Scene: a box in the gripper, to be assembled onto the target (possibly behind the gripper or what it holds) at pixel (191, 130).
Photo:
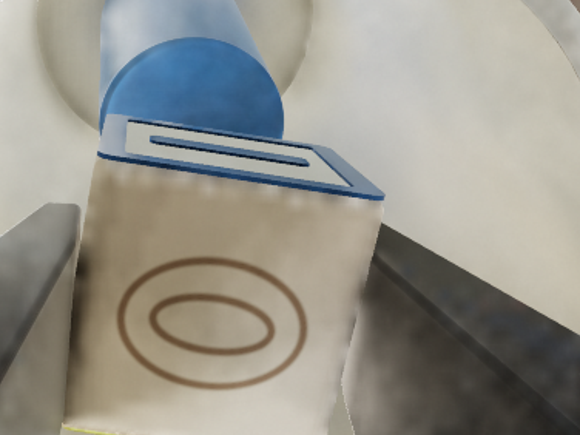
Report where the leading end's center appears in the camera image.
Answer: [195, 240]
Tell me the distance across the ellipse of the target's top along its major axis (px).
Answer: 187
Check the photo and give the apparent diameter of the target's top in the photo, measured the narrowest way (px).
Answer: 172
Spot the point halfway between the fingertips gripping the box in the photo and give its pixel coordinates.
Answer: [188, 252]
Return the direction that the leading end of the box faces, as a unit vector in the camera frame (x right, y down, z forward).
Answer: [0.02, -0.24, 0.97]
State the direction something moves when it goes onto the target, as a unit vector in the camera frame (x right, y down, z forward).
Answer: [0.01, -0.40, 0.92]
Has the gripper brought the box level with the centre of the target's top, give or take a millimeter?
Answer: no
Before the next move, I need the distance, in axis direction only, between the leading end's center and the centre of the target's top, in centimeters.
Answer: 2.80
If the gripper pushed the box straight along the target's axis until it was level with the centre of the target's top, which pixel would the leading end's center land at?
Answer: [179, 155]
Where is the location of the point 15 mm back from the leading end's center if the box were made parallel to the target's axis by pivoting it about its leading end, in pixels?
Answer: [206, 301]
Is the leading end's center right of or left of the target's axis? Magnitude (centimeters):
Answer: 0.26 cm left
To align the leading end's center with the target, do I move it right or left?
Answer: right
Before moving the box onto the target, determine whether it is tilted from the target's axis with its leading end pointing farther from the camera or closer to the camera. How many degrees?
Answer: 10° farther
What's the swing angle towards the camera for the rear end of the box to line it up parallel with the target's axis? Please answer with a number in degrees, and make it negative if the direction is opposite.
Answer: -10
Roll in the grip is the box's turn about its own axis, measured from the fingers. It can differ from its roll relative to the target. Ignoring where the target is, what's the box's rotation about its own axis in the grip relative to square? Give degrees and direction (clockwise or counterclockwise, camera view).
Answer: 7° clockwise
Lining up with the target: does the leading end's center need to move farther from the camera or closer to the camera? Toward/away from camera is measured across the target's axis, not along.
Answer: closer
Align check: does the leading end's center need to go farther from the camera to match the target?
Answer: no
